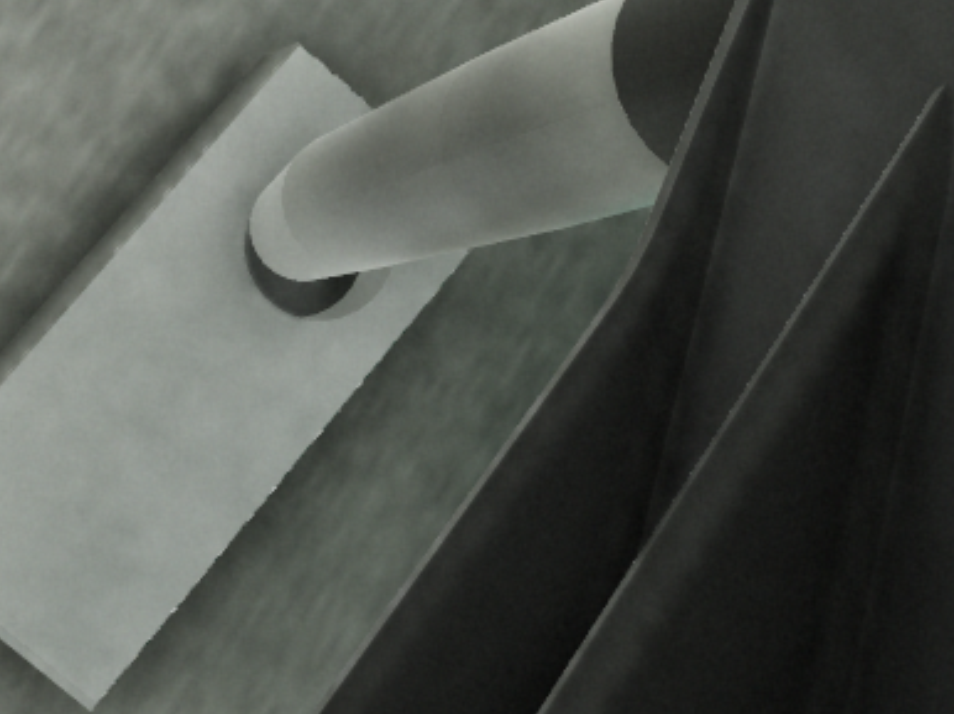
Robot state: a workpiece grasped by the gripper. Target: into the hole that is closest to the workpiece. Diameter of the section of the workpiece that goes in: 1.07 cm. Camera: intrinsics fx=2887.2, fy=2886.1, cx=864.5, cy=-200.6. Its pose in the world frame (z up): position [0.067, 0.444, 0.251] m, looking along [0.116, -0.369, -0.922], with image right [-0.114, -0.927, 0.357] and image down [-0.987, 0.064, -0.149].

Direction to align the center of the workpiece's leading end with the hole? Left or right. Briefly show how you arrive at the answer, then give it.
Leading end at (299, 229), hole at (320, 244)
Gap along the axis ≈ 2.6 mm
Pushed straight in, it lands at (293, 229)
Its miss has a component of 27.2 px left
Scale that way ≈ 11.34 px/mm
Offset = 27.2 / 11.34 = 2.4 mm
Answer: right
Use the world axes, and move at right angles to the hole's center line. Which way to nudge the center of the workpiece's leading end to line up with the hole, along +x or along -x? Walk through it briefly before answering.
Move right ≈ 2.4 mm, along [-0.12, -0.99, 0.00]
Move down in the image ≈ 1.3 mm, along [-0.99, 0.12, 0.00]
x: 2.4 × -0.12 + 1.3 × -0.99 = -1.6 mm
Answer: -x
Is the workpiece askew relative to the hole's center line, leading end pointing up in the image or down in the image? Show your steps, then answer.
Leading end at (299, 229)
50 mm back along its center line: (452, 147)
If it were straight, that would be at (422, 220)
The difference has a component of 74.0 px up in the image
At about 14.04 px/mm, that's 74.0 / 14.04 = 5.3 mm
Its rear end leans asin(5.3 / 50) = 6° that way, so its leading end points down in the image
Answer: down
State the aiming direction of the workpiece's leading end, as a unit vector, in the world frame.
[-0.10, 0.06, -0.99]
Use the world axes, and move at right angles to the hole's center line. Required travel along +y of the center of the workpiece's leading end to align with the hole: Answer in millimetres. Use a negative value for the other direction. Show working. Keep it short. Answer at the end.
Move right ≈ 2.4 mm, along [-0.12, -0.99, 0.00]
Move down in the image ≈ 1.3 mm, along [-0.99, 0.12, 0.00]
y: 2.4 × -0.99 + 1.3 × 0.12 = -2.2 mm
Answer: -2.2
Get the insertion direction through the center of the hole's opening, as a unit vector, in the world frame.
[0.00, 0.00, -1.00]
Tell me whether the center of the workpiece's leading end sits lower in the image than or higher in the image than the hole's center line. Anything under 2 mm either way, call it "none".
none
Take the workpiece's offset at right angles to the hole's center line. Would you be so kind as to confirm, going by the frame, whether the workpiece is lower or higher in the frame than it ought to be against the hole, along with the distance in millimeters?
Higher, 1.3 mm
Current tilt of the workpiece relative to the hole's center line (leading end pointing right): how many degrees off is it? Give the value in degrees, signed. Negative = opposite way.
-2
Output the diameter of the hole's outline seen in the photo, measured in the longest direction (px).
153 px
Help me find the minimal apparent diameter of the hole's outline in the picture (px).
150 px
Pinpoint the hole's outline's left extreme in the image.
(243, 244)
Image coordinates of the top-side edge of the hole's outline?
(323, 166)
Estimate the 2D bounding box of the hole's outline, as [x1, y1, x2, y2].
[244, 168, 395, 320]
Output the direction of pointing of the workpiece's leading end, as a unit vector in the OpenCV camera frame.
[-0.40, 0.25, 0.88]
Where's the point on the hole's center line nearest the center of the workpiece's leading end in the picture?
(326, 244)
